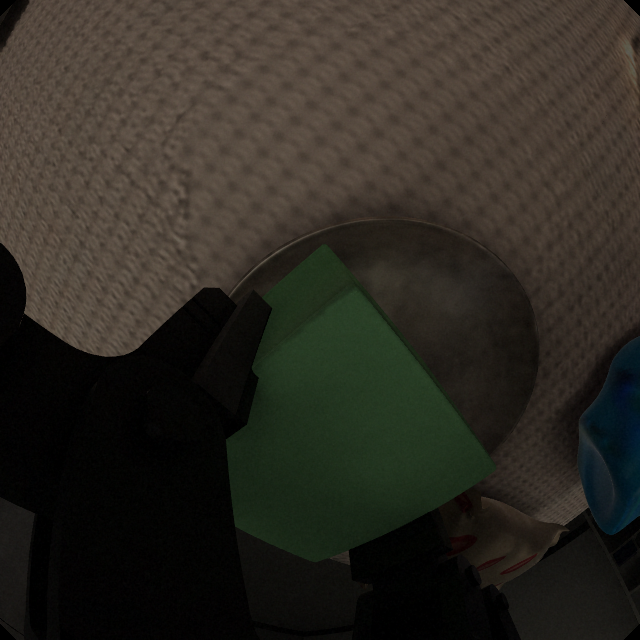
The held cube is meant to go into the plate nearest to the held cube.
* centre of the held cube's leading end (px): x=316, y=356
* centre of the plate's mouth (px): x=381, y=410
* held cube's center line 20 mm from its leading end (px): x=319, y=394
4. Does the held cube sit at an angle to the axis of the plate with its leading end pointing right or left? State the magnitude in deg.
4° left
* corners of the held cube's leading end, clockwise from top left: x=205, y=349, x=325, y=240, x=423, y=360, x=310, y=439
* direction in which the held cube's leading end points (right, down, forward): [-0.04, -0.36, 0.93]
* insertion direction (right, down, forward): [0.02, -0.37, 0.93]
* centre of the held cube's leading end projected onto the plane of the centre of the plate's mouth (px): x=317, y=345
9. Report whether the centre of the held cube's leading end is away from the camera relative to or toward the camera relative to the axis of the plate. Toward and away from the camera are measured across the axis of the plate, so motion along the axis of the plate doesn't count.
toward
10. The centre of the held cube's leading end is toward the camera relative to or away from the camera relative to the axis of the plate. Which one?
toward
